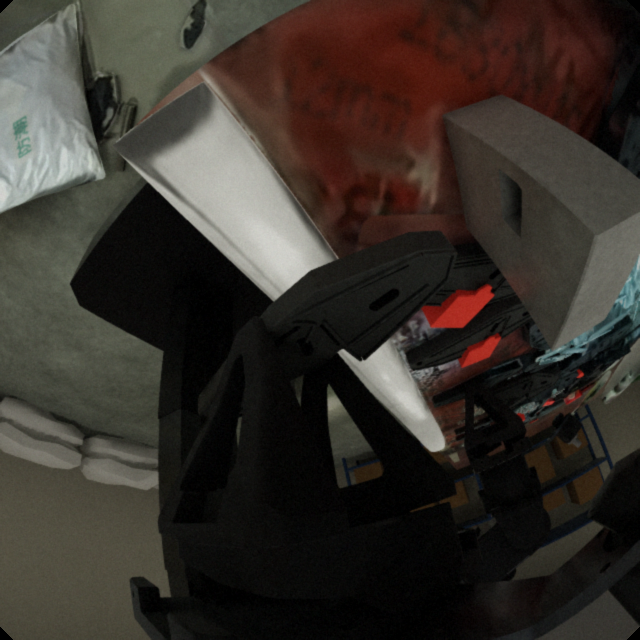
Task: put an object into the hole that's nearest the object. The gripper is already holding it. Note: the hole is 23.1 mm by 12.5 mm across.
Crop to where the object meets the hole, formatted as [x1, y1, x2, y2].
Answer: [250, 0, 640, 390]
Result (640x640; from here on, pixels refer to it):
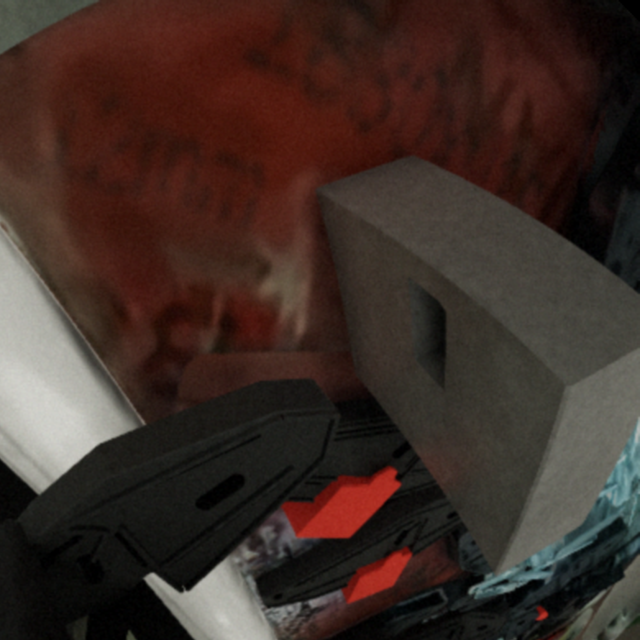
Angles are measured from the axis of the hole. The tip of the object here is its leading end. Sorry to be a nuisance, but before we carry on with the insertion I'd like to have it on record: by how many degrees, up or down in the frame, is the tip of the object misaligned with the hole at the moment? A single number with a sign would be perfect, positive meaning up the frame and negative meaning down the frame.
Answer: +10.7°
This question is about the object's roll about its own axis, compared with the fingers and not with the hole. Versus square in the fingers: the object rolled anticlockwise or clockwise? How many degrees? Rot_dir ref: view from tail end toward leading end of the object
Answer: Anticlockwise, 0.6°
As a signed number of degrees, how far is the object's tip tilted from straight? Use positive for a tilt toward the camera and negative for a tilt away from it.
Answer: +10.5°
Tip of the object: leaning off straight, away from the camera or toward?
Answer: Toward
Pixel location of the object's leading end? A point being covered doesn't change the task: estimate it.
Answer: (327, 396)
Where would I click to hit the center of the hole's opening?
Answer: (428, 335)
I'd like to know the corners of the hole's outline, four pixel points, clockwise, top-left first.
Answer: (407, 275), (445, 307), (444, 391), (413, 357)
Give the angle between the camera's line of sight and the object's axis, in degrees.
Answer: 87.6°
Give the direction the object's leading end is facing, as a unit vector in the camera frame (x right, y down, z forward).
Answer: [0.72, -0.54, -0.44]
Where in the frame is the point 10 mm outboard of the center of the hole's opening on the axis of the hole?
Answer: (390, 352)
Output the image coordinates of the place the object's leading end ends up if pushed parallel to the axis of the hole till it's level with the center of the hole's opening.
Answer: (434, 347)
